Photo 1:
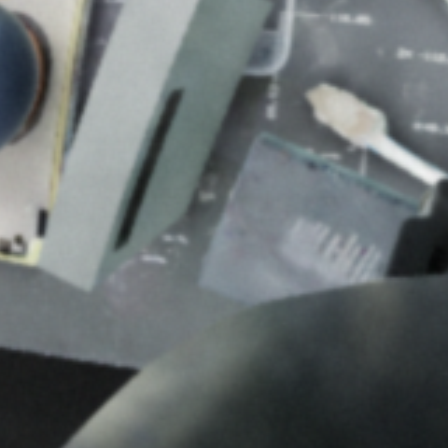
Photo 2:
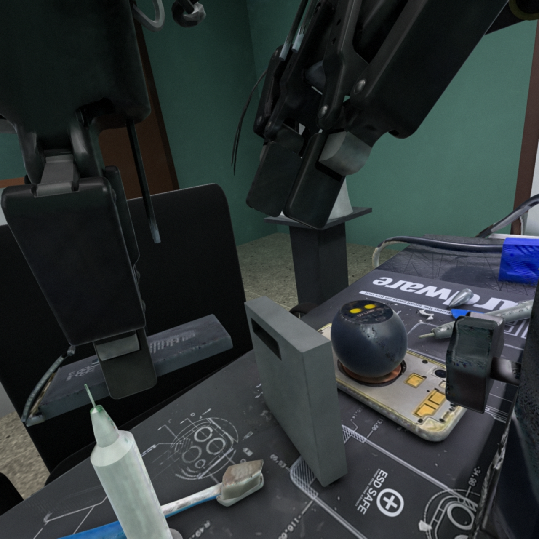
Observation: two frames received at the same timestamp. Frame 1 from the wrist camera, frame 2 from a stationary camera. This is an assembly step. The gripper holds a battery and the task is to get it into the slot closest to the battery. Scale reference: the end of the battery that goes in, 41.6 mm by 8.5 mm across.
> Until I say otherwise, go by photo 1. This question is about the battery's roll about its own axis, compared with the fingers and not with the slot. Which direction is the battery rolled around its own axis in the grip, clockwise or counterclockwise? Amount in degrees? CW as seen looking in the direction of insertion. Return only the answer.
5° counterclockwise

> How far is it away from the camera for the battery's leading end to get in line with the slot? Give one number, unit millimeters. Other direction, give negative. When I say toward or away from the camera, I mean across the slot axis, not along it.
+19

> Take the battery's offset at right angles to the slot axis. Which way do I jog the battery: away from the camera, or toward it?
away

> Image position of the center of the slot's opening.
x=146, y=171

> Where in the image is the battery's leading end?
x=224, y=208

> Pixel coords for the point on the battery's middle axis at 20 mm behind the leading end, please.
x=298, y=241

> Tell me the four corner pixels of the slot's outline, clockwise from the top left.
x=168, y=97, x=182, y=94, x=128, y=237, x=113, y=249

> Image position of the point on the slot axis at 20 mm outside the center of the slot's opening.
x=210, y=200

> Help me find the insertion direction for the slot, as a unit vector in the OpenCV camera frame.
[-0.91, -0.41, -0.11]

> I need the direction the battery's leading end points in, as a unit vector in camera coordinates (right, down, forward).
[-0.91, -0.41, -0.12]

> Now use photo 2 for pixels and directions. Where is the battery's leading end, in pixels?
x=223, y=328

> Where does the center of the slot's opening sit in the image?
x=264, y=336

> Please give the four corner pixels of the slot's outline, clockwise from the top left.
x=250, y=317, x=277, y=342, x=280, y=359, x=253, y=331

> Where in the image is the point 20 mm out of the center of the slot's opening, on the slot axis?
x=236, y=346

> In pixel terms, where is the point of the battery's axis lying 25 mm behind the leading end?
x=183, y=342

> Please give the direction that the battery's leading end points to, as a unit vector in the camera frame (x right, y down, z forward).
[0.90, -0.28, 0.35]

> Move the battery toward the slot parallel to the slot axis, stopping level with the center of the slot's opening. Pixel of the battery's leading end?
x=262, y=314

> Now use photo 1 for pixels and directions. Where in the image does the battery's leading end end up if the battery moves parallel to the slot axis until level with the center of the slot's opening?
x=129, y=164
